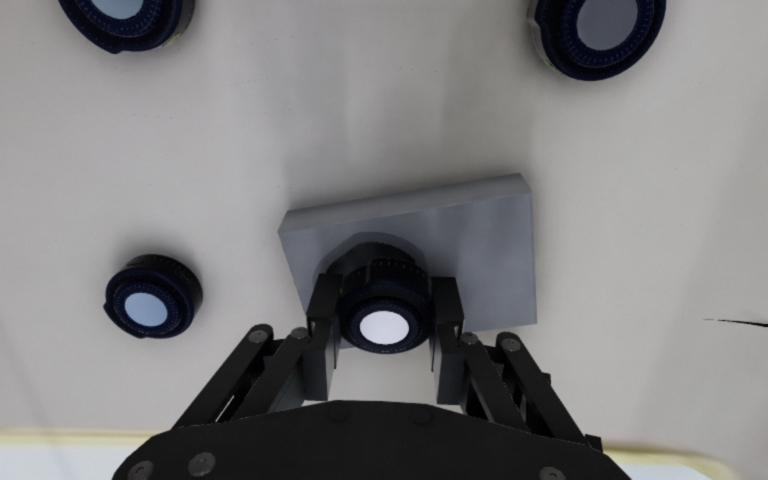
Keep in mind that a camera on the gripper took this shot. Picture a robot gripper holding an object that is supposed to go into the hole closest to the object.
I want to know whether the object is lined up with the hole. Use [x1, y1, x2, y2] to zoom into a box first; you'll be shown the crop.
[290, 160, 500, 370]
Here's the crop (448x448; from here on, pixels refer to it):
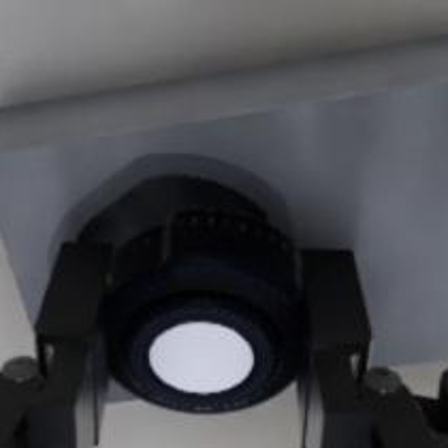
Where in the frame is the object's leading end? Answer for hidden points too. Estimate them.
(206, 289)
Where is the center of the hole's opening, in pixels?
(177, 271)
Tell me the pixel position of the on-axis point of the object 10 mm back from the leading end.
(203, 342)
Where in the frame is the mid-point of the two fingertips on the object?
(204, 307)
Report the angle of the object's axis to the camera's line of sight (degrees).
44.5 deg
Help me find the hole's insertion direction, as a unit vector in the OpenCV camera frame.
[0.02, -0.48, 0.88]
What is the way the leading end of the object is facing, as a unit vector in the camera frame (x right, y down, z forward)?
[0.04, -0.61, 0.79]
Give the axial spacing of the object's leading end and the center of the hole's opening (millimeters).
4.9 mm
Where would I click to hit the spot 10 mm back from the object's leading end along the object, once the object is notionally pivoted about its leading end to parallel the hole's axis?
(204, 333)
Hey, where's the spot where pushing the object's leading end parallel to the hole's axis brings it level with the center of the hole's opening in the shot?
(206, 270)
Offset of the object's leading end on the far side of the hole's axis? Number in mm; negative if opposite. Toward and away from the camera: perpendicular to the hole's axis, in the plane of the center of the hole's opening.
-0.6
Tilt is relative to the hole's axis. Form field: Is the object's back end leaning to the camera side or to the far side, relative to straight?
The back end leans 9.1° to the far side.
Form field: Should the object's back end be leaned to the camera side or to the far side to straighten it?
The back end should be leaned 9.1° to the camera side.
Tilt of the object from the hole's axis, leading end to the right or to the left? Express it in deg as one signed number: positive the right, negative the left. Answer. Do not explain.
+0.3
